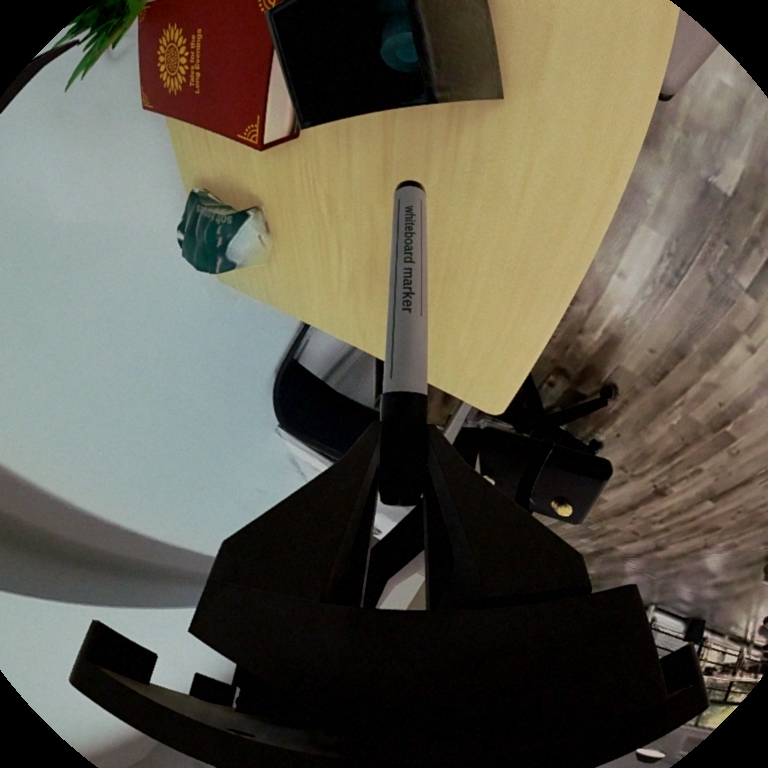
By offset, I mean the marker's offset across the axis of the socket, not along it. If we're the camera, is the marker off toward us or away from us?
away from us
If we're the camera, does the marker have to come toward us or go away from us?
toward us
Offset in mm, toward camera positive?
-3.7 mm
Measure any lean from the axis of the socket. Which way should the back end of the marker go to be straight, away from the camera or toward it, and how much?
Away from the camera, 14 degrees.
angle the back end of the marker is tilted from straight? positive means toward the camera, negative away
+14°
